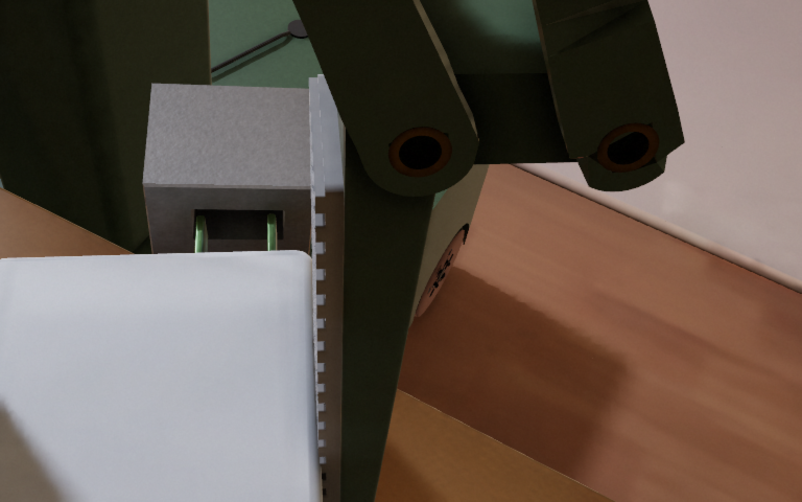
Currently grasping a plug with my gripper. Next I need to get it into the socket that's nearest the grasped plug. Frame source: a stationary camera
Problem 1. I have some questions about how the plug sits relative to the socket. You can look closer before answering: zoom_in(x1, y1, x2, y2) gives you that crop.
zoom_in(80, 62, 520, 502)
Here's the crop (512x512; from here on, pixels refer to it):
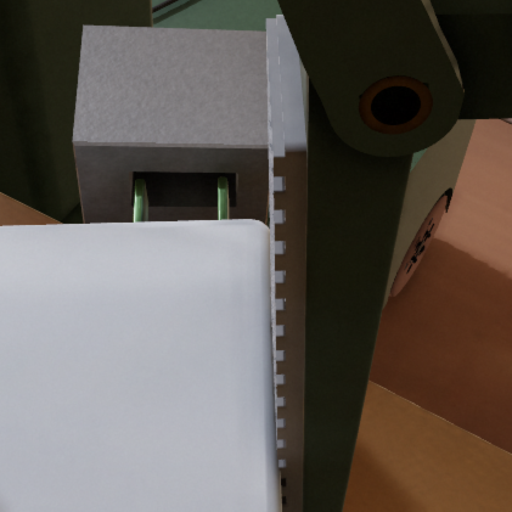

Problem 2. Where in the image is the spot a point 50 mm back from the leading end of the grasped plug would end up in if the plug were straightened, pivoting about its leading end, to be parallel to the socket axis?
[177, 491]

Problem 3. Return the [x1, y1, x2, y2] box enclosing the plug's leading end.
[134, 176, 229, 202]

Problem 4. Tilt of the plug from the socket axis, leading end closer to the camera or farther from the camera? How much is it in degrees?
Closer, 0.7 degrees

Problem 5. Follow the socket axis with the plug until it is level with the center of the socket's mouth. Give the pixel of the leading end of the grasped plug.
[183, 179]

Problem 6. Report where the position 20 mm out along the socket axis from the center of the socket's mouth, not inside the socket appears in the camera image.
[182, 295]

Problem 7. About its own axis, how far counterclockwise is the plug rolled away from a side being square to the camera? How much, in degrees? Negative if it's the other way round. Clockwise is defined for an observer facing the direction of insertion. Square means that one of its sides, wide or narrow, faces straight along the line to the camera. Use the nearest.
+5.1

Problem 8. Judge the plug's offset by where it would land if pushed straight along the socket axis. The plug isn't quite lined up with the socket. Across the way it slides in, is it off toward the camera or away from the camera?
toward

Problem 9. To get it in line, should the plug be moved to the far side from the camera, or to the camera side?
To the far side from the camera, 2.6 mm.

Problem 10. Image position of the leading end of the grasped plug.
[182, 189]

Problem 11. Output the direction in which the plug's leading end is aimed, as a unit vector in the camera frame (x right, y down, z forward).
[-0.08, -0.82, 0.57]

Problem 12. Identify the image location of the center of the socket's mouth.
[184, 189]

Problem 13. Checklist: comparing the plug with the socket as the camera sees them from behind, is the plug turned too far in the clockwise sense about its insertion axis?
No

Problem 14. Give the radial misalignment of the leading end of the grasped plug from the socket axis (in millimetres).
2.6 mm
